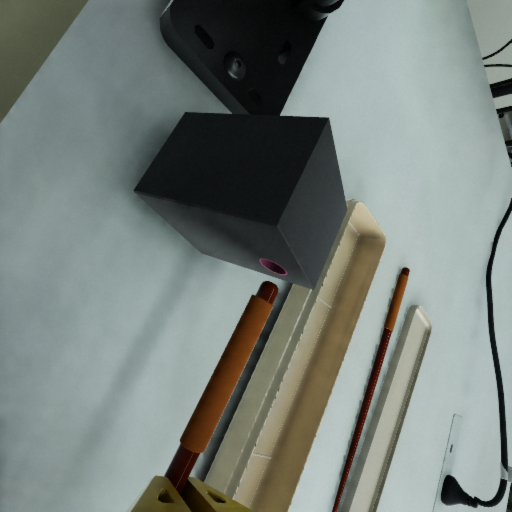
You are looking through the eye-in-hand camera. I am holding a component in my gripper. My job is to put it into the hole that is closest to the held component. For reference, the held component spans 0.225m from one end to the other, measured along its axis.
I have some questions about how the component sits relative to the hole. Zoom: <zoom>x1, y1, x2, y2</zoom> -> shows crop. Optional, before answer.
<zoom>190, 230, 340, 380</zoom>
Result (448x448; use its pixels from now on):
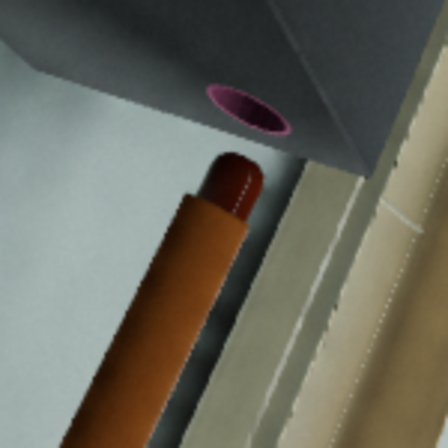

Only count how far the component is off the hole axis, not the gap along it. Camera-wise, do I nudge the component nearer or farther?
farther

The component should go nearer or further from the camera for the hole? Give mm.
Further, 3 mm.

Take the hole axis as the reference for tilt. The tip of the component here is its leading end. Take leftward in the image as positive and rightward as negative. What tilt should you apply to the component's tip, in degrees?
2°

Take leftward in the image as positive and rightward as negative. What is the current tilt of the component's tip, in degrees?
-2°
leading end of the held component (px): [245, 158]
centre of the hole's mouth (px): [248, 110]
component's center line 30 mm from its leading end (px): [133, 383]
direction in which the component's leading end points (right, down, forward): [0.45, -0.85, 0.27]
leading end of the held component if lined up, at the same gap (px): [227, 156]
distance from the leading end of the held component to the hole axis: 4 mm
